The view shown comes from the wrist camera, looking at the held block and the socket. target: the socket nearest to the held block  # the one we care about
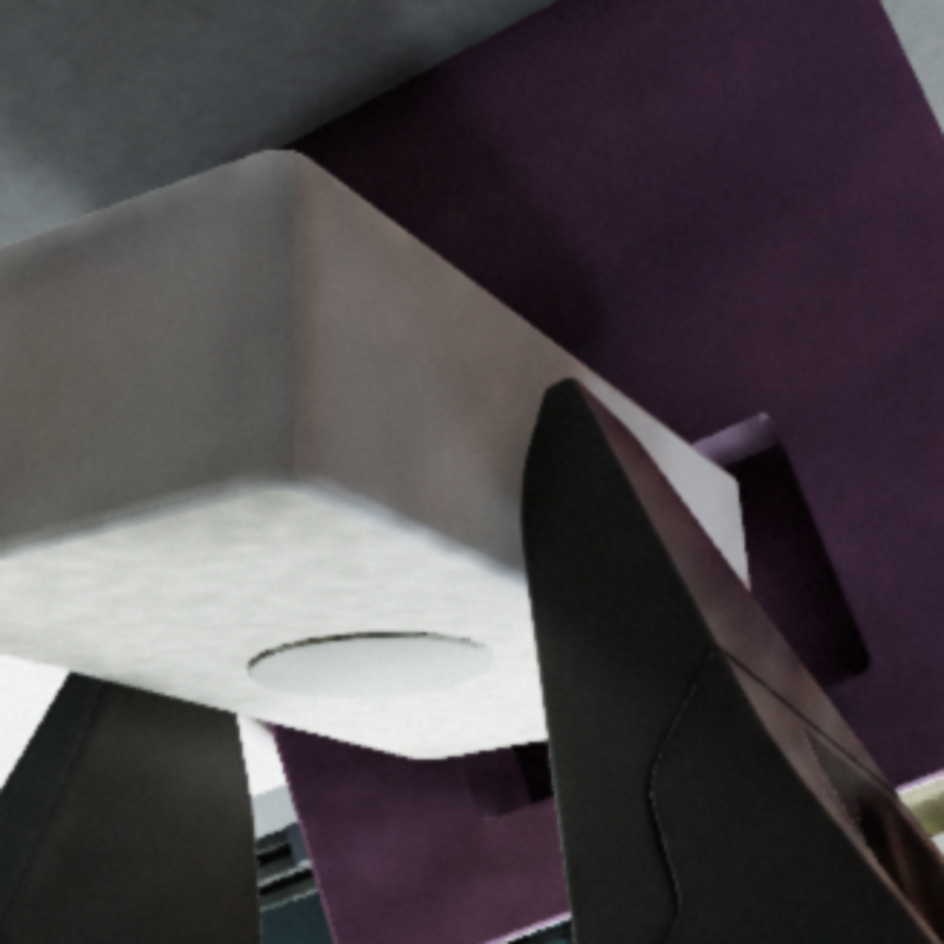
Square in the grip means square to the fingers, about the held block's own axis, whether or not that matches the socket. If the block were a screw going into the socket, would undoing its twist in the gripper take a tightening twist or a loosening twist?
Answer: It would take a loosening twist of 13 degrees.

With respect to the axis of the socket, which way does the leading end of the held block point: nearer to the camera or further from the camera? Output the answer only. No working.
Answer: nearer

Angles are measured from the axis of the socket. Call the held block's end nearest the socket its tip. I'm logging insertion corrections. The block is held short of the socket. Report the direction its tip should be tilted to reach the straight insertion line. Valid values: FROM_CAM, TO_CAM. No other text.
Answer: FROM_CAM
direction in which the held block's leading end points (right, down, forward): [0.45, 0.32, 0.83]
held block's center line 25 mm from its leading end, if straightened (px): (477, 610)
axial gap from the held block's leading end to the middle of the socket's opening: 4.8 mm
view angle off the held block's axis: 30 degrees

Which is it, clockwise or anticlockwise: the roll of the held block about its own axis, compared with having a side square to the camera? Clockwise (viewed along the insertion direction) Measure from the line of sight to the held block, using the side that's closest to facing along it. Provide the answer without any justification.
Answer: anticlockwise
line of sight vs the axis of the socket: 18 degrees
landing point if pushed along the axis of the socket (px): (596, 627)
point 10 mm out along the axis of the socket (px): (590, 613)
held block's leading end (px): (580, 624)

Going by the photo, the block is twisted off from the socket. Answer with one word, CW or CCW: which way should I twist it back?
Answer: CCW

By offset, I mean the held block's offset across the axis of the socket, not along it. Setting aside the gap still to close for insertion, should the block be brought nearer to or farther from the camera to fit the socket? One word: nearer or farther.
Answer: nearer

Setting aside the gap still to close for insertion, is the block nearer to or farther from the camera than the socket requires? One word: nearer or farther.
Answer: farther

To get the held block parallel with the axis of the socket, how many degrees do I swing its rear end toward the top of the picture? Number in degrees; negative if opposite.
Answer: -8

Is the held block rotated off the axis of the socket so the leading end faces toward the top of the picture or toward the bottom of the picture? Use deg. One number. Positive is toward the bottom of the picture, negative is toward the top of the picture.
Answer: 8
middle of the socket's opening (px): (624, 618)
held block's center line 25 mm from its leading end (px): (443, 561)
